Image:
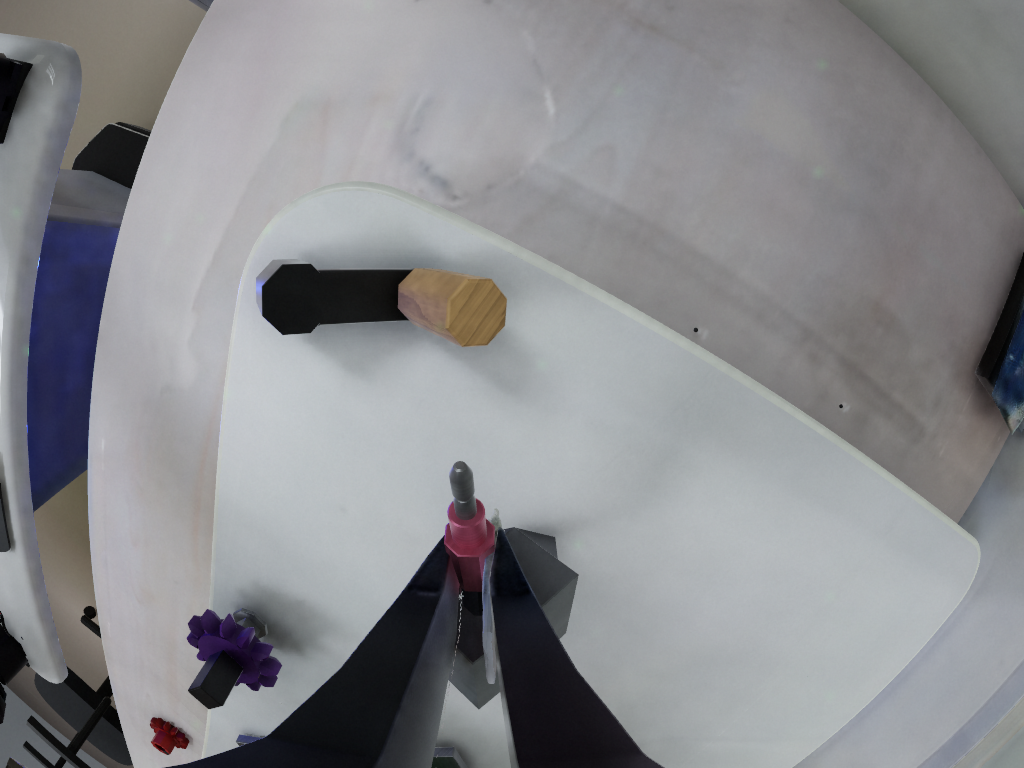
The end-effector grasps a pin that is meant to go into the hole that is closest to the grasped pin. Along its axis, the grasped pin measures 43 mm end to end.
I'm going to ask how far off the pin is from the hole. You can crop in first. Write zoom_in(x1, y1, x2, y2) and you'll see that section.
zoom_in(370, 440, 580, 650)
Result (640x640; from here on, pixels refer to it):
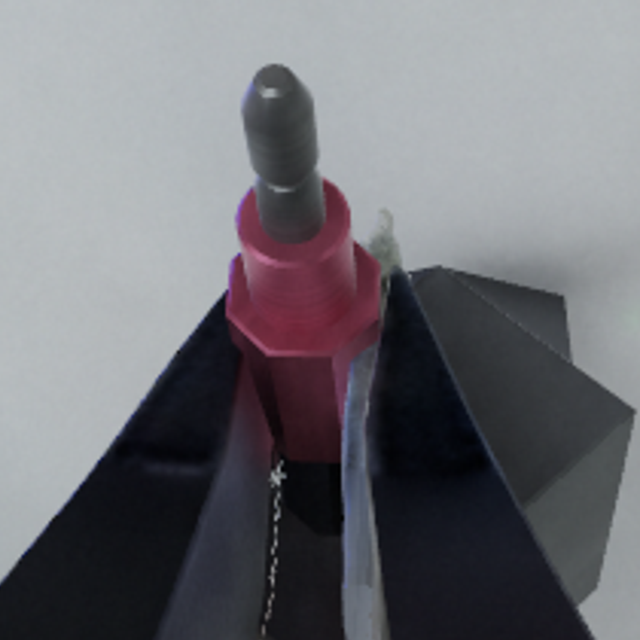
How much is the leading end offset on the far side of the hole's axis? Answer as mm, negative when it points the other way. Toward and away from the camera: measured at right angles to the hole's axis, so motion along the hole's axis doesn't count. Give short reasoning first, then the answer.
Leading end at (320, 403), hole at (352, 469)
Gap along the axis ≈ 6.0 mm
Pushed straight in, it lands at (323, 445)
Its miss has a component of 25.4 px to the far side
Scale that way ≈ 10.35 px/mm
Offset = 25.4 / 10.35 = 2.5 mm
Answer: 2.5
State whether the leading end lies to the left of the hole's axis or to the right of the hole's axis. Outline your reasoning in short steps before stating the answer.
Leading end at (320, 403), hole at (352, 469)
Gap along the axis ≈ 6.0 mm
Pushed straight in, it lands at (323, 445)
Its miss has a component of 27.8 px left
Scale that way ≈ 12.65 px/mm
Offset = 27.8 / 12.65 = 2.2 mm
Answer: Left
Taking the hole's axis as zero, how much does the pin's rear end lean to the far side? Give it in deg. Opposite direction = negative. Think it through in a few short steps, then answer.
Leading end at (320, 403)
30 mm back along its center line: (291, 205)
If it were straight, that would be at (302, 129)
The difference has a component of 68.2 px to the near side
At about 11.68 px/mm, that's 68.2 / 11.68 = 5.8 mm
Its rear end leans asin(5.8 / 30) = 11° that way, so its leading end points to the far side
Answer: -11
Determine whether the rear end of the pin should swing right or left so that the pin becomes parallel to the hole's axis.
Right
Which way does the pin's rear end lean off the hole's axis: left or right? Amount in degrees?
Left, 2 degrees
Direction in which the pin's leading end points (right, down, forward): [0.00, 0.72, 0.70]
